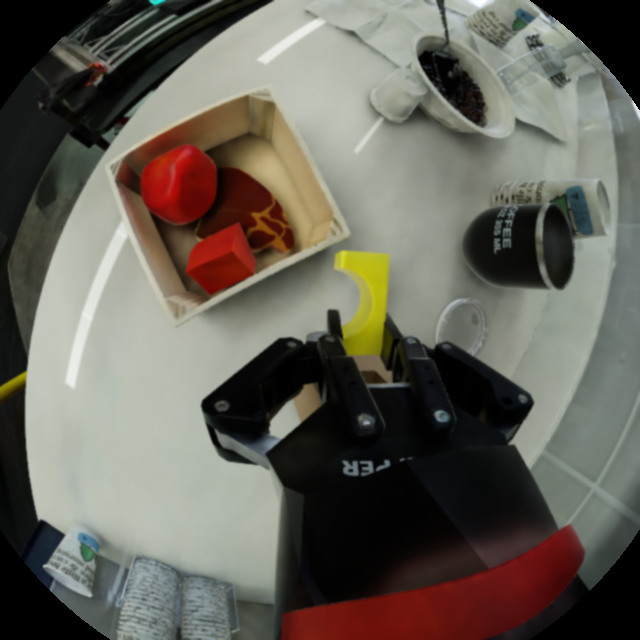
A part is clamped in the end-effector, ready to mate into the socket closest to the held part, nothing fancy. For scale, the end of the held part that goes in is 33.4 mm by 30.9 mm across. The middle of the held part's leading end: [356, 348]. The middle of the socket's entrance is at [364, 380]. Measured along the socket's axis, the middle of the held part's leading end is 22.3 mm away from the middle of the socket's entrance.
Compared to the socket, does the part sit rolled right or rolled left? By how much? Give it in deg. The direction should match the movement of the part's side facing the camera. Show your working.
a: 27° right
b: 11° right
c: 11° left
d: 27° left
Across its leading end, its midline runs from [332, 348] to [378, 349]
Matched to the socket, that would run from [333, 349] to [376, 348]
So it's rolled about 11° left
Answer: c
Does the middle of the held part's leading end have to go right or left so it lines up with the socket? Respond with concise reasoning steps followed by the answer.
Leading end at [356, 348], socket at [364, 380]
Gap along the axis ≈ 22.3 mm
Pushed straight in, it lands at [352, 379]
Its miss has a component of 12.0 px left
Scale that way ≈ 1.45 px/mm
Offset = 12.0 / 1.45 = 8.3 mm
Answer: right
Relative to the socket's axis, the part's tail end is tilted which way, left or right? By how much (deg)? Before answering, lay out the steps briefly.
Leading end at [356, 348]
50 mm back along its center line: [361, 272]
If it were straight, that would be at [363, 272]
The difference has a component of 1.8 px left
At about 1.57 px/mm, that's 1.8 / 1.57 = 1.1 mm
Its tail end leans asin(1.1 / 50) = 1° that way, so its leading end points right
Answer: 1° left
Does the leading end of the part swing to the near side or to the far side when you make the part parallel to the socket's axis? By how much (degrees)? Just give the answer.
1° to the far side
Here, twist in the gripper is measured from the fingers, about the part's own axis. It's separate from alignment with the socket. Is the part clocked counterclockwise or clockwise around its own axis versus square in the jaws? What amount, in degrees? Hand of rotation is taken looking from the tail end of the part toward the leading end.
2° counterclockwise
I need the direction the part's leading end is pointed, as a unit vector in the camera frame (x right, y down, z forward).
[-0.05, 0.99, 0.15]
